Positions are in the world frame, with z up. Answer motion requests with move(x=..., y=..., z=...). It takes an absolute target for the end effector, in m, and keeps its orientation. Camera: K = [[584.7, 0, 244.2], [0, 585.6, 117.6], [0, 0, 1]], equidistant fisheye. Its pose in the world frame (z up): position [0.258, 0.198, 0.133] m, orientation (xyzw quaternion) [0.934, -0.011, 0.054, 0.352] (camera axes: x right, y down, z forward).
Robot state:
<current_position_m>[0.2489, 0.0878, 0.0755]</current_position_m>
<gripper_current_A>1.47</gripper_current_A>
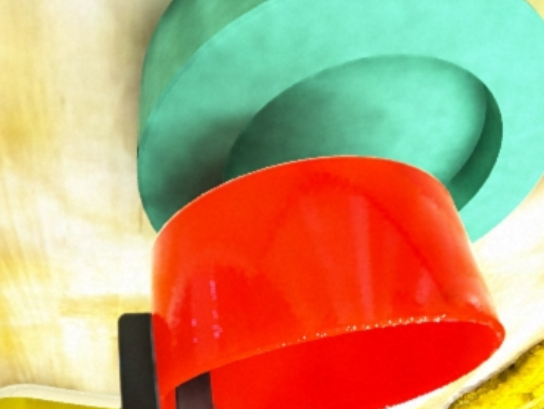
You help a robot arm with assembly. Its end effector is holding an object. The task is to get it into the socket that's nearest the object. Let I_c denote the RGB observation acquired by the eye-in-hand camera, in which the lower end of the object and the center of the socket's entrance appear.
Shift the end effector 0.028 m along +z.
move(x=0.2489, y=0.0878, z=0.1035)

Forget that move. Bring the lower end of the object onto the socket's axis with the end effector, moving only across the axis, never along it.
move(x=0.2704, y=0.0871, z=0.0755)
